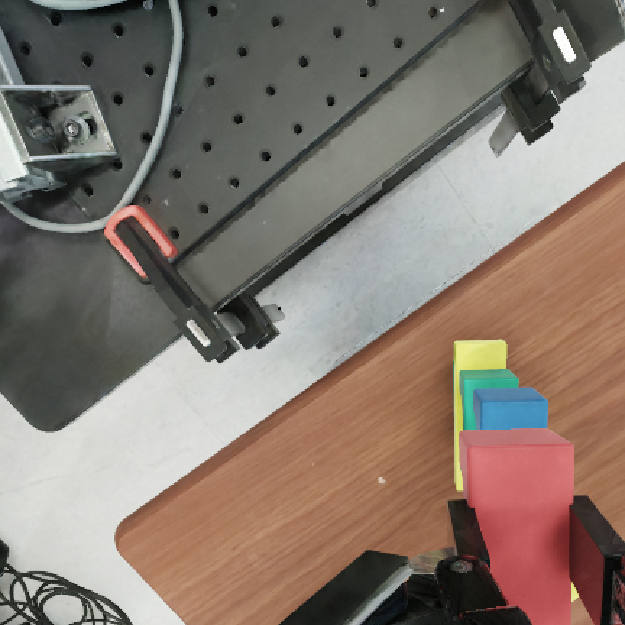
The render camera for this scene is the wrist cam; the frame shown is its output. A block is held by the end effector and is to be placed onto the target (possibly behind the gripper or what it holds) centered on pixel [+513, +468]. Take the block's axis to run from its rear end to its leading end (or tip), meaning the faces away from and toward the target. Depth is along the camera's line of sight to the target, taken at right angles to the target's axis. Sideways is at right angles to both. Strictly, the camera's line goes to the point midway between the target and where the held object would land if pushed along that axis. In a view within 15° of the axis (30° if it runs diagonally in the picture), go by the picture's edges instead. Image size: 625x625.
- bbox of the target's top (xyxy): [479, 399, 549, 532]
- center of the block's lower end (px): [503, 517]
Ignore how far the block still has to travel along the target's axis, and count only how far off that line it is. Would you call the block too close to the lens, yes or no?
Yes
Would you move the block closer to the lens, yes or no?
No
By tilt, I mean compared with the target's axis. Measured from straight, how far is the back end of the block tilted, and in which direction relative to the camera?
6.1°, toward the camera
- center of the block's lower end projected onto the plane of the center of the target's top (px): [480, 460]
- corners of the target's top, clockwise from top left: [480, 401], [549, 399], [543, 531], [479, 532]
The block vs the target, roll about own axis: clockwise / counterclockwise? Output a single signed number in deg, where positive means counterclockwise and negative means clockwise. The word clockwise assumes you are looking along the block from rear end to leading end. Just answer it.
0.3
